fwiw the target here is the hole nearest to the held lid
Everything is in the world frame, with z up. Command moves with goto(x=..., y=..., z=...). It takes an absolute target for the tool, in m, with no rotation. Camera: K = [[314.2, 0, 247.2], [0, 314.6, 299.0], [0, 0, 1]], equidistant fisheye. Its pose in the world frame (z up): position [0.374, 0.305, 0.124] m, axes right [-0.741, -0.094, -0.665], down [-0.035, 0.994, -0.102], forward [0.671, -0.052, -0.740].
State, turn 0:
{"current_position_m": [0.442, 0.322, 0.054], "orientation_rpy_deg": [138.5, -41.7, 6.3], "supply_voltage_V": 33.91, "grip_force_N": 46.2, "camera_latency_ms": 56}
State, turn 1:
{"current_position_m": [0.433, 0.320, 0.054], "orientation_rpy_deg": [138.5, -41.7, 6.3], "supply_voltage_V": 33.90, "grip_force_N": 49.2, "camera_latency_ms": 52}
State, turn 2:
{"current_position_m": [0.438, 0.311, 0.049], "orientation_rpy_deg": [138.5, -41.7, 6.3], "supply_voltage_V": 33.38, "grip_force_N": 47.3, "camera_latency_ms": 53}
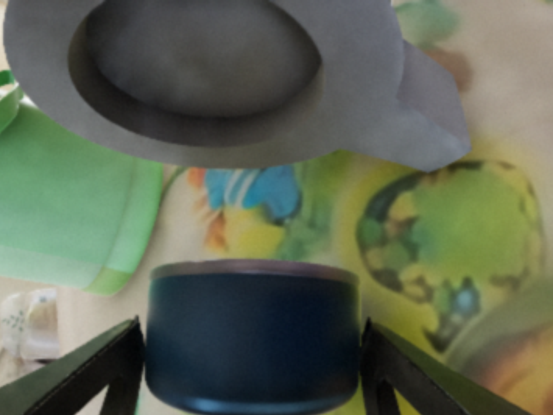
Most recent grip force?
47.3 N

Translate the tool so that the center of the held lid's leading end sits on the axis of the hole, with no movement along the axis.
goto(x=0.433, y=0.311, z=0.090)
